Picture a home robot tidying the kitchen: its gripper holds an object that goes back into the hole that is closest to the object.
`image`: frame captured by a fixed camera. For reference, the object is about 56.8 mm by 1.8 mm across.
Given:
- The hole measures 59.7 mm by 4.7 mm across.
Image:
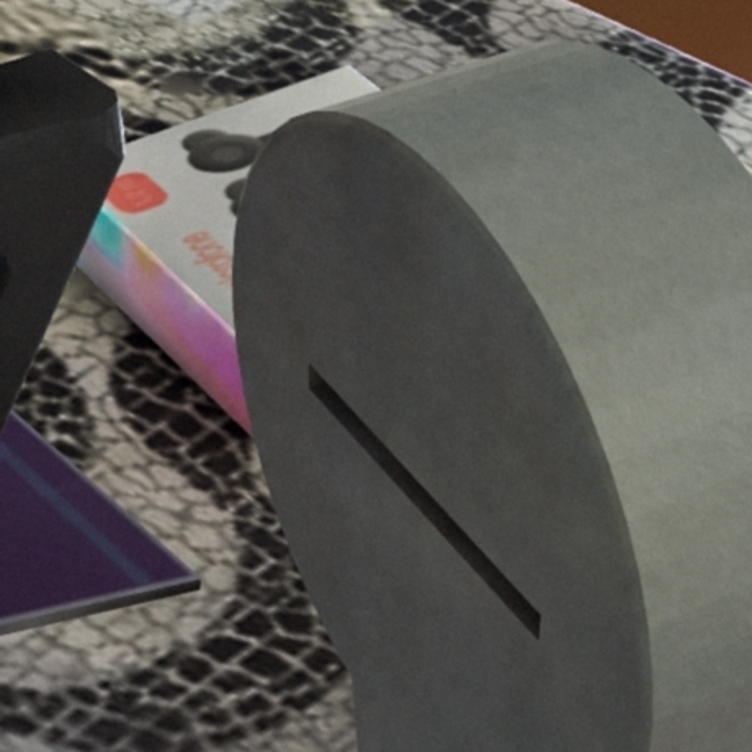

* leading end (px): [100, 494]
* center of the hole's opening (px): [418, 495]
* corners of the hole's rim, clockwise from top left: [308, 362], [540, 615], [538, 641], [308, 388]
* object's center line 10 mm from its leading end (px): [35, 507]
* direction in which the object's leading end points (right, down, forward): [0.80, -0.16, 0.57]
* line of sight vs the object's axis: 64°
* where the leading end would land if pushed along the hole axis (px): [302, 420]

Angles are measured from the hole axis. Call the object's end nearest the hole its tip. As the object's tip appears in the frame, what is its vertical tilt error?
Tip tilted down

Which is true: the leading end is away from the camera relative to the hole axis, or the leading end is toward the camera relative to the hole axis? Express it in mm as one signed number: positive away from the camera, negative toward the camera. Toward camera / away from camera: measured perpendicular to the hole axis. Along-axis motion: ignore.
+29

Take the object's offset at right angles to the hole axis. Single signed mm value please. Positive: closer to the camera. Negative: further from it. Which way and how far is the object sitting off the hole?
-29

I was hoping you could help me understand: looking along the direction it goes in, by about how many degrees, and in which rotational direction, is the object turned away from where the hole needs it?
10° counterclockwise

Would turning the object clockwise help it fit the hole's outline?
Yes.

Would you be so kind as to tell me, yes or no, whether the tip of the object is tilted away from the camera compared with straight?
Yes

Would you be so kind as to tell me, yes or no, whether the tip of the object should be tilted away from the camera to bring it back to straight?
No

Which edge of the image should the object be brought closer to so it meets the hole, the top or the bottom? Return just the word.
bottom
